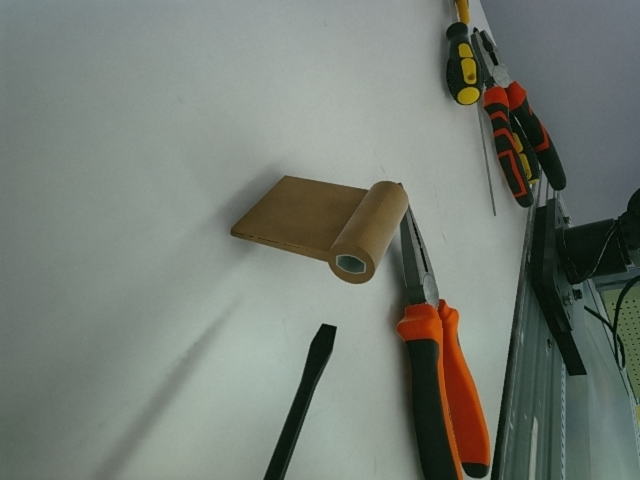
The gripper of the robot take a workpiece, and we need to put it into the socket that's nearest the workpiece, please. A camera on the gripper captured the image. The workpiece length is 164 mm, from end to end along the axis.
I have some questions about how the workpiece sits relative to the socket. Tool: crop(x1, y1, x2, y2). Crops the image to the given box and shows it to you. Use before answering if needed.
crop(250, 190, 440, 380)
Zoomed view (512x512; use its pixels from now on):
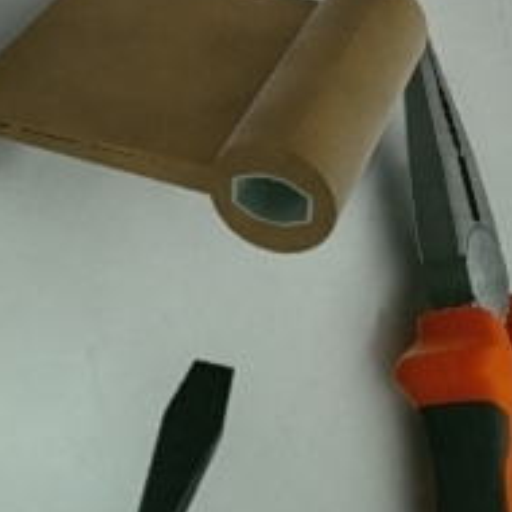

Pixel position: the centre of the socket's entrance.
x=271, y=199

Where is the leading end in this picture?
x=214, y=365

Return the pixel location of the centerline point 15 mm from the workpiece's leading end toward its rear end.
x=177, y=468

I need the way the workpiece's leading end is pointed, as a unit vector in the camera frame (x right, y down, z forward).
[0.28, -0.59, 0.75]

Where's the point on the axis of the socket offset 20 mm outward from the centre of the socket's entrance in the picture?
x=208, y=309

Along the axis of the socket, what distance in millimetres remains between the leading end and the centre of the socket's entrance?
14.5 mm

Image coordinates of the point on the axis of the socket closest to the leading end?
x=227, y=276

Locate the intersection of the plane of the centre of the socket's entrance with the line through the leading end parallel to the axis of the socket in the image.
x=257, y=286

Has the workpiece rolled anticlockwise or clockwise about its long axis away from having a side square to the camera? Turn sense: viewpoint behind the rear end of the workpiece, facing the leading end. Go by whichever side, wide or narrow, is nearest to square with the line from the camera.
anticlockwise

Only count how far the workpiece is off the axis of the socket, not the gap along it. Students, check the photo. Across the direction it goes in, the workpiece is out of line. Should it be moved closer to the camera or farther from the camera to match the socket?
Closer

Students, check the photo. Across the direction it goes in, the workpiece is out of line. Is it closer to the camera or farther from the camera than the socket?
Farther

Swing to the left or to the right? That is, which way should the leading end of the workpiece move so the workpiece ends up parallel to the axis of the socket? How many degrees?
7° right

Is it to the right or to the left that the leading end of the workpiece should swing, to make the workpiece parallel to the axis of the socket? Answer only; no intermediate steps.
right

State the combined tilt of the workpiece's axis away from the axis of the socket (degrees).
7
